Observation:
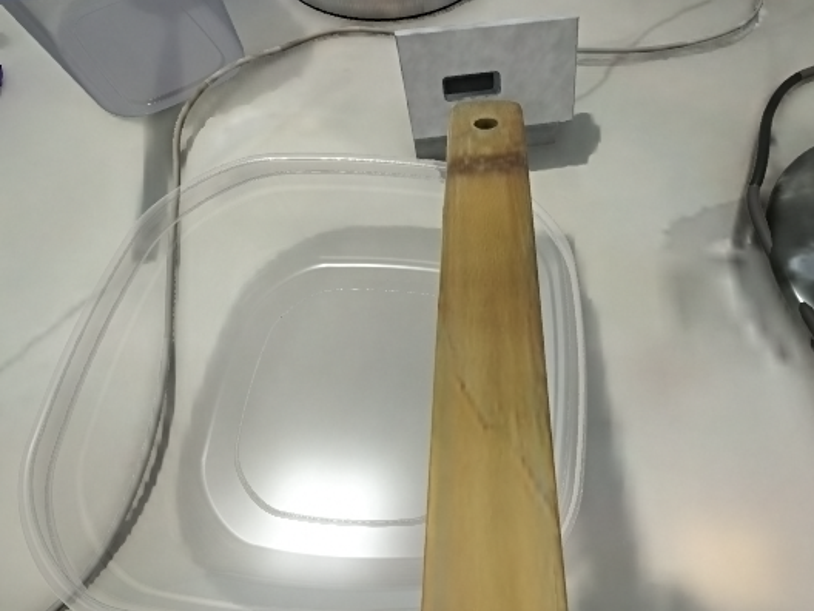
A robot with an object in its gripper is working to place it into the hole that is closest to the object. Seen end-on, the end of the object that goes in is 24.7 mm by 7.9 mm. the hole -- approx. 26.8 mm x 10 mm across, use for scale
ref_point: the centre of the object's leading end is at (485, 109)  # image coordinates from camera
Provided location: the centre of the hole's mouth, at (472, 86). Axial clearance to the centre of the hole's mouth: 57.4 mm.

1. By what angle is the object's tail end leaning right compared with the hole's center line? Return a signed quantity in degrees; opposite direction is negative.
-9
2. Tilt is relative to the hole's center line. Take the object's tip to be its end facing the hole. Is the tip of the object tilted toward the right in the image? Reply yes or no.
yes
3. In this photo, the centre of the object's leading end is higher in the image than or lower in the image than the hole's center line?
Higher
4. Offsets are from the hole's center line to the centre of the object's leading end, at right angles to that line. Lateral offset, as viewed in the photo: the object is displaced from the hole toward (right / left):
Left
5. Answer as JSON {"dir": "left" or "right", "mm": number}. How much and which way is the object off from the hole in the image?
{"dir": "left", "mm": 3.7}
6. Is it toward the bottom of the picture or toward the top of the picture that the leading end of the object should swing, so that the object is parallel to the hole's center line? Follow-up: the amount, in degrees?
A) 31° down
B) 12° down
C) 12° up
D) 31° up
B
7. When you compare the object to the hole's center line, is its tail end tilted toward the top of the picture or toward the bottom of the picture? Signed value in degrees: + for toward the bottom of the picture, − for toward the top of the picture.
12
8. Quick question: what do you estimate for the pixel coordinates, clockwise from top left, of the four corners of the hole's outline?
(441, 77), (500, 70), (501, 95), (444, 102)
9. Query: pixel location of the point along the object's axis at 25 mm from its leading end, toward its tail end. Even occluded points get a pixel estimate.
(486, 145)
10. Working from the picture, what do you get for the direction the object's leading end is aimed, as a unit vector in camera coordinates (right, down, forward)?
[-0.02, -0.80, 0.60]
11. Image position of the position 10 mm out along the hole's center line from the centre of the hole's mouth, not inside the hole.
(475, 90)
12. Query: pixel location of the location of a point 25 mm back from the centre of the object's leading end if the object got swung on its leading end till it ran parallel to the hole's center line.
(499, 127)
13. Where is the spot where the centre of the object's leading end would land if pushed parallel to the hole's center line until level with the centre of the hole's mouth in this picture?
(464, 81)
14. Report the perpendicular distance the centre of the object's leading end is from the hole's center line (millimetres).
4.2
